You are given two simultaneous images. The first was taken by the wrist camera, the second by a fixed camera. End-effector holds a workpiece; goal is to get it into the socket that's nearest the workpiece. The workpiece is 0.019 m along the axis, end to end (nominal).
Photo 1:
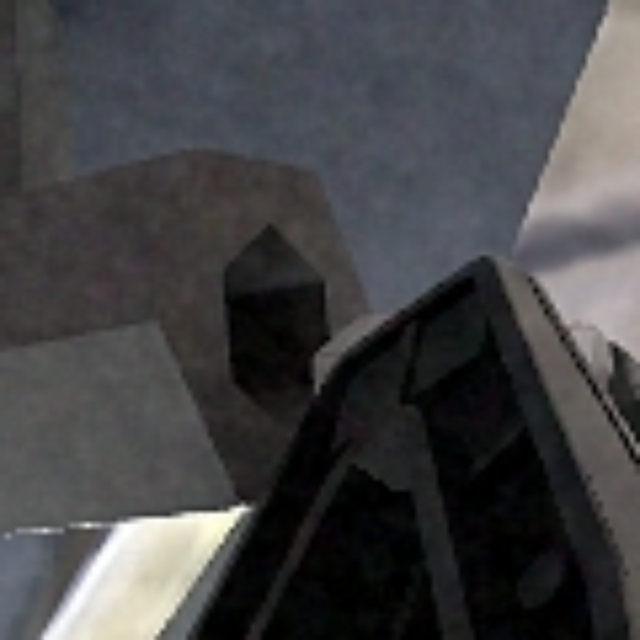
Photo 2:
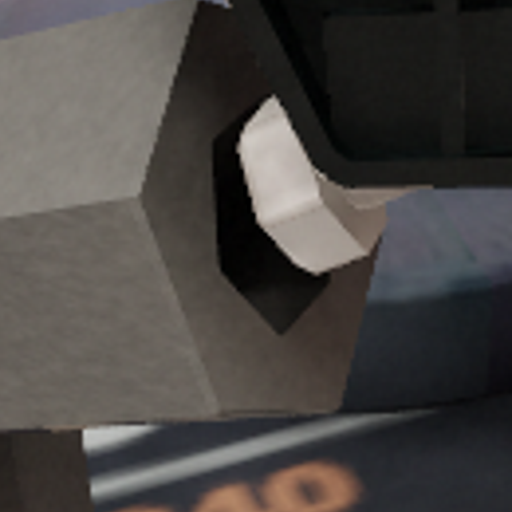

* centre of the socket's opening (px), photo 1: (280, 328)
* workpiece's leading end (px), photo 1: (357, 394)
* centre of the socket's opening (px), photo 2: (273, 215)
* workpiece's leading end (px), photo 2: (279, 191)
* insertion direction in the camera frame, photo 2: [-0.82, -0.01, 0.57]
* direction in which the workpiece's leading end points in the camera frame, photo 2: [-0.84, 0.24, 0.49]
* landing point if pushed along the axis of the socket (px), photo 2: (220, 200)
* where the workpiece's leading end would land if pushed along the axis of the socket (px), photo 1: (307, 402)
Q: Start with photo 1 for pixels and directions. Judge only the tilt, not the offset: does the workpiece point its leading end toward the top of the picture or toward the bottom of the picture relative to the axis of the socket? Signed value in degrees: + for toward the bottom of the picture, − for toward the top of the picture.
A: 0
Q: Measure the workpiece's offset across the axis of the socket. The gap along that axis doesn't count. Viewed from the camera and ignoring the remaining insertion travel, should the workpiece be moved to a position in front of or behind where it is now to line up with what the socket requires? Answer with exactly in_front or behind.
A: in_front
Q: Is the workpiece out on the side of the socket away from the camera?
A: Yes
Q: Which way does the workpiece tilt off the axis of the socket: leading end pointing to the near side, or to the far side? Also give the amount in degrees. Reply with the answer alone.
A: far side, 15°
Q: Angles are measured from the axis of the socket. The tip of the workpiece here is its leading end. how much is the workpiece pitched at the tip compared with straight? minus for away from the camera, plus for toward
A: -15°
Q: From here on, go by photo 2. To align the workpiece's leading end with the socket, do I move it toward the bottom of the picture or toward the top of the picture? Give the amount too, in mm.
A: down, 1.2 mm
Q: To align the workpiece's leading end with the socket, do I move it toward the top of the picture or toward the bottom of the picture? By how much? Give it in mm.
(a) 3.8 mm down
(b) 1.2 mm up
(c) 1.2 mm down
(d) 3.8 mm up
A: c
